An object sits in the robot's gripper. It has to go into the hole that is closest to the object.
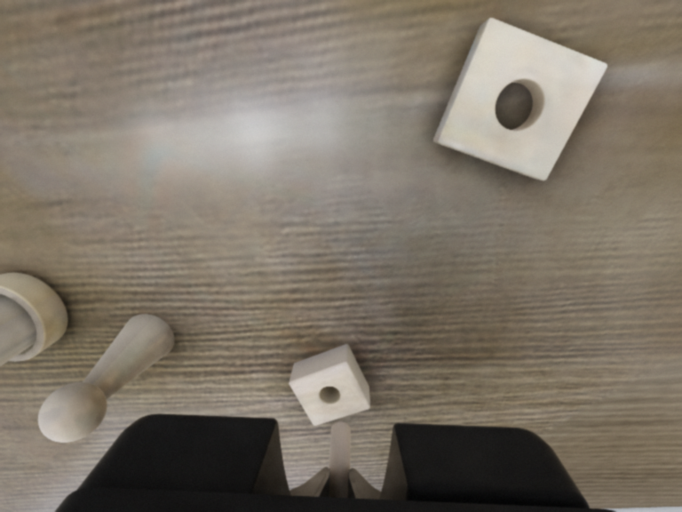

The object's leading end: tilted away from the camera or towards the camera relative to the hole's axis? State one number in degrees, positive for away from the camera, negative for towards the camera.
-1

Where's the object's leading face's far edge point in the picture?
(340, 435)

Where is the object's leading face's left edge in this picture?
(331, 427)

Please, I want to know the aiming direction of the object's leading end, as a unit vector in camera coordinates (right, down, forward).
[0.04, -0.35, 0.94]

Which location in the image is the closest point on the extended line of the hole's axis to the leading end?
(328, 408)

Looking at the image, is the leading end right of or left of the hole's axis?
Right

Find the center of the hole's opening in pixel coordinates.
(329, 395)

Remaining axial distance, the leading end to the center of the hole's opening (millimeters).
8 mm

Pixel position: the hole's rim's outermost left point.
(319, 394)

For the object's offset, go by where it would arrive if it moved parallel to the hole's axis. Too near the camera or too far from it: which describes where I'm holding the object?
Too far from it.

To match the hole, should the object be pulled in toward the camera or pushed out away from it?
Pulled in

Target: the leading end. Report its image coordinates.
(340, 428)

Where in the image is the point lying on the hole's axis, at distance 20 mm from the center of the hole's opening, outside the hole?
(326, 429)

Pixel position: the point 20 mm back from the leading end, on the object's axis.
(339, 468)

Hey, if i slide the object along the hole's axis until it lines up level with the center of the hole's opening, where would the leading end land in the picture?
(341, 415)
